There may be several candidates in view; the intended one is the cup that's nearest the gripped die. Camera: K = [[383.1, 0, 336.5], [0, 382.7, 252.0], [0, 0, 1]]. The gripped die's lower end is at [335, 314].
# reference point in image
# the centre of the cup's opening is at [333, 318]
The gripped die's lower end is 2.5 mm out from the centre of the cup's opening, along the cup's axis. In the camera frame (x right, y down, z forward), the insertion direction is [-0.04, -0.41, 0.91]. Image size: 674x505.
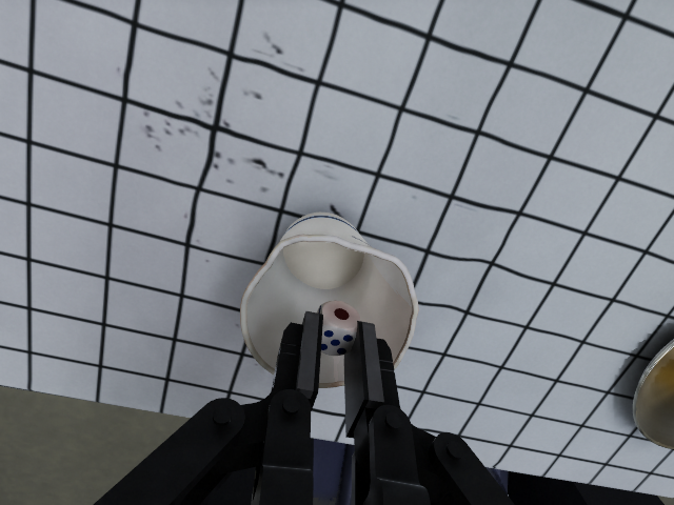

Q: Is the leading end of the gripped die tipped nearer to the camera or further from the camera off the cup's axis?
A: Nearer
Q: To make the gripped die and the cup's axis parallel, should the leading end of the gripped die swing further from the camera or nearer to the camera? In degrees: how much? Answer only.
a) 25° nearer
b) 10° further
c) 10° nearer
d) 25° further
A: b
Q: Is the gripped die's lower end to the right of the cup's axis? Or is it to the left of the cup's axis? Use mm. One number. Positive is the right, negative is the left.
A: 1.2
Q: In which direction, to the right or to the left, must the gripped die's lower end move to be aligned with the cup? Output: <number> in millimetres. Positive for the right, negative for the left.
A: -1.2
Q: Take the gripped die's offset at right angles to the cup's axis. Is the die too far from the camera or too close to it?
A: Too close to the camera, by 4.0 mm.
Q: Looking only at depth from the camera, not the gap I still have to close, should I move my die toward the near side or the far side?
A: Toward the far side.
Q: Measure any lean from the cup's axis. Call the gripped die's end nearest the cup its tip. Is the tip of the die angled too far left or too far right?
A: Too far right
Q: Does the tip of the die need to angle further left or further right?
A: Further left
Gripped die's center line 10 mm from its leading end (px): [335, 331]
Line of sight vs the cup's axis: 34°
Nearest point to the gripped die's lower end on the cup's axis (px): [333, 322]
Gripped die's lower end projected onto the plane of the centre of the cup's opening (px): [335, 310]
